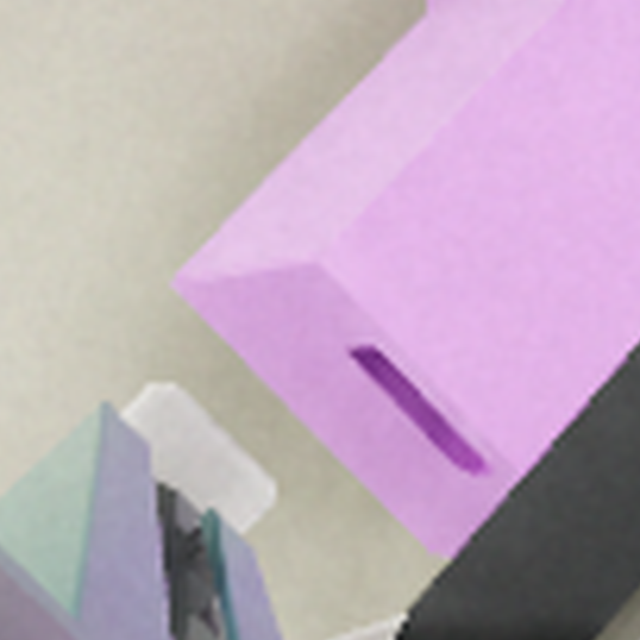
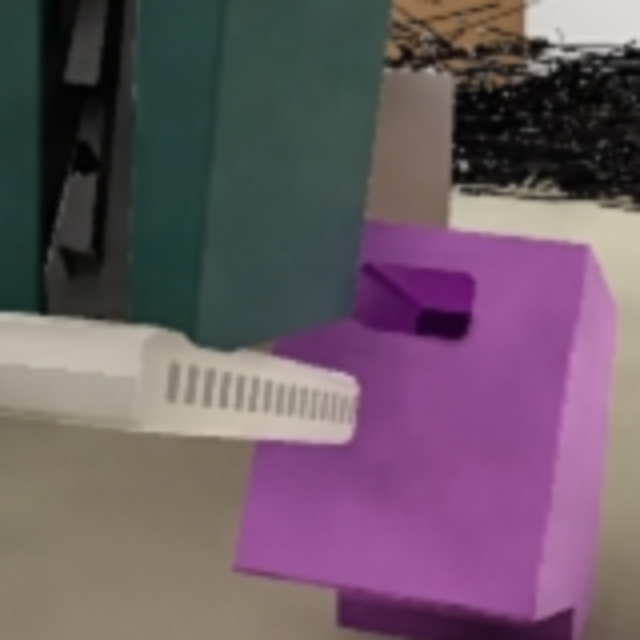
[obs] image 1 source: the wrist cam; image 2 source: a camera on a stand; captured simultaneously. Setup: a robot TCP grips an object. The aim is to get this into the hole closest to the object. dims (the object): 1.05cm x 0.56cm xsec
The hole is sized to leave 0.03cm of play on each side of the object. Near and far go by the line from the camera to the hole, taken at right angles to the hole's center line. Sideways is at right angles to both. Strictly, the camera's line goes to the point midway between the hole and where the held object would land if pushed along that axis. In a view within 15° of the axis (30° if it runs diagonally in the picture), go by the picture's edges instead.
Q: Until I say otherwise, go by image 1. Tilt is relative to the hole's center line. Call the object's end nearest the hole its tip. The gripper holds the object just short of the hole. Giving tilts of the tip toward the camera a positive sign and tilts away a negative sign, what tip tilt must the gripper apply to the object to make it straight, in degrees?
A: -4°
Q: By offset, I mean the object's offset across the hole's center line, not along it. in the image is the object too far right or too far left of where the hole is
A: too far left
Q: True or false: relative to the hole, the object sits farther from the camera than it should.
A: True
